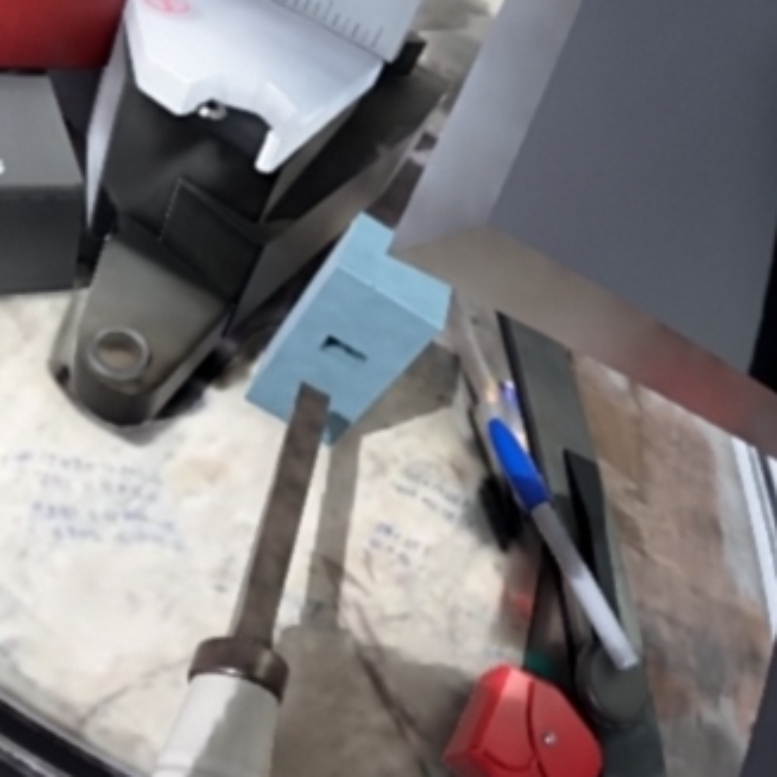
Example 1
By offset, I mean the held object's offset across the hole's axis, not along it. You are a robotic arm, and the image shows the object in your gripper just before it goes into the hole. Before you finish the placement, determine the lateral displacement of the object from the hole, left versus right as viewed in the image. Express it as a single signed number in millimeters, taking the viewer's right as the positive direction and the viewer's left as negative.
-3.8 mm
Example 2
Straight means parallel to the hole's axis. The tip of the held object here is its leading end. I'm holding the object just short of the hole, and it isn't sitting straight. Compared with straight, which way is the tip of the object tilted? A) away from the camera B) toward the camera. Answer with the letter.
A
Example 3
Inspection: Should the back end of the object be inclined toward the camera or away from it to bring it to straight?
The back end should be inclined 6° away from the camera.
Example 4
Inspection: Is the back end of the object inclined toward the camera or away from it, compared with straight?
The back end is inclined 6° toward the camera.
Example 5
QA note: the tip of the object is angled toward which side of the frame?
Left
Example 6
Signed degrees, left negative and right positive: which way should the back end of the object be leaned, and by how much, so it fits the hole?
-4°
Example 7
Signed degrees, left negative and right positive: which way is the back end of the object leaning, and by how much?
+4°
